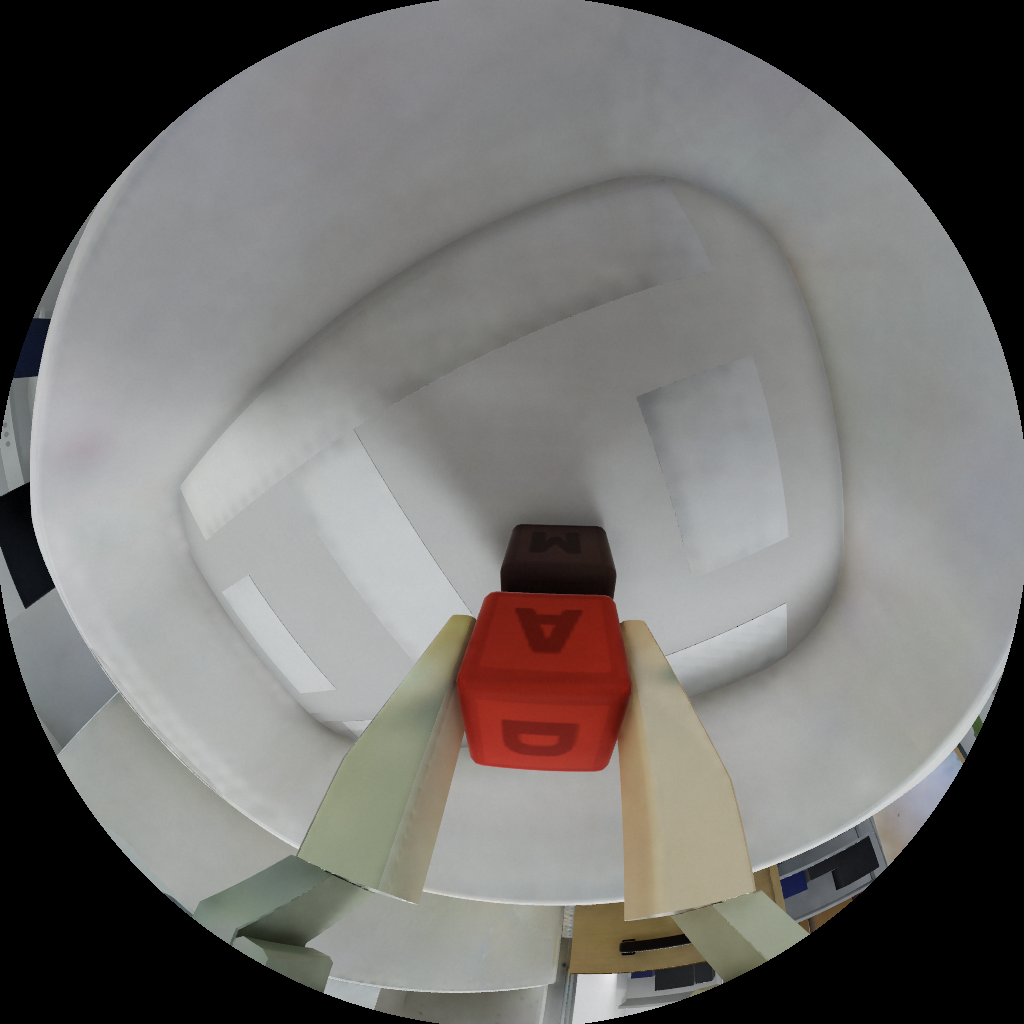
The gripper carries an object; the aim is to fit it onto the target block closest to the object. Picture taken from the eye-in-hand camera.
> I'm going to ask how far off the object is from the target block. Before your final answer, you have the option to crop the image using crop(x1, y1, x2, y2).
crop(450, 490, 770, 810)
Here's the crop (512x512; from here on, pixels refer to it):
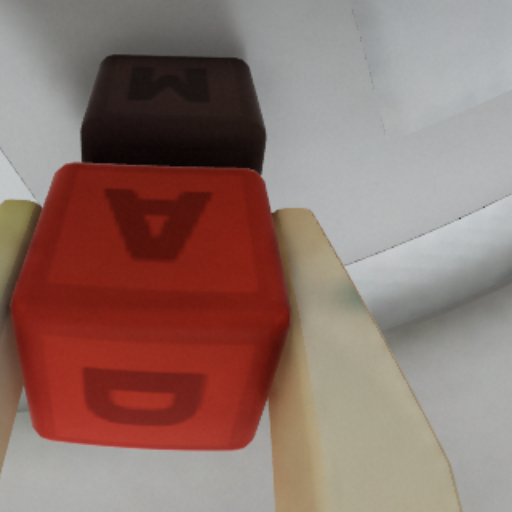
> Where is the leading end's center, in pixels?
(156, 238)
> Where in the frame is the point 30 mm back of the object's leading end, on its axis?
(146, 374)
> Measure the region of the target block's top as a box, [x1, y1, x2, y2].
[82, 129, 265, 267]
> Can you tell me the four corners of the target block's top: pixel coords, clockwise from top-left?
(82, 129), (265, 135), (244, 267), (88, 261)
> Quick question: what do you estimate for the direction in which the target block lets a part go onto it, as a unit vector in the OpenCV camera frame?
[0.13, -0.36, 0.92]
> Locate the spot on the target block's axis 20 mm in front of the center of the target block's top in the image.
(166, 280)
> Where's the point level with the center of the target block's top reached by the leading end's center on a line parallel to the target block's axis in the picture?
(158, 207)
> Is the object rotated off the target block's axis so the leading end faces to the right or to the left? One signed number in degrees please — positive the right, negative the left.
0
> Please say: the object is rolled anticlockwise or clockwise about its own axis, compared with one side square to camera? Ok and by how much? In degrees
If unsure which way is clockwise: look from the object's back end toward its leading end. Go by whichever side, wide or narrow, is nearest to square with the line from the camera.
Anticlockwise, 1 degree
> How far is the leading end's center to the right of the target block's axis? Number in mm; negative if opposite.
-2
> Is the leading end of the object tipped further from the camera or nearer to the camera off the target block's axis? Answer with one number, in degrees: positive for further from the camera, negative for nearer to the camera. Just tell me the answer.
+1
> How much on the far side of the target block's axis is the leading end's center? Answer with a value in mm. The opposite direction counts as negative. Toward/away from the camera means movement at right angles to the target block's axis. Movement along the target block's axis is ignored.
+1
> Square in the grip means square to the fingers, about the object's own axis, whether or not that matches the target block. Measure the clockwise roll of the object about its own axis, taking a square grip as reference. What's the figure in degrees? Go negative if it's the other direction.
0
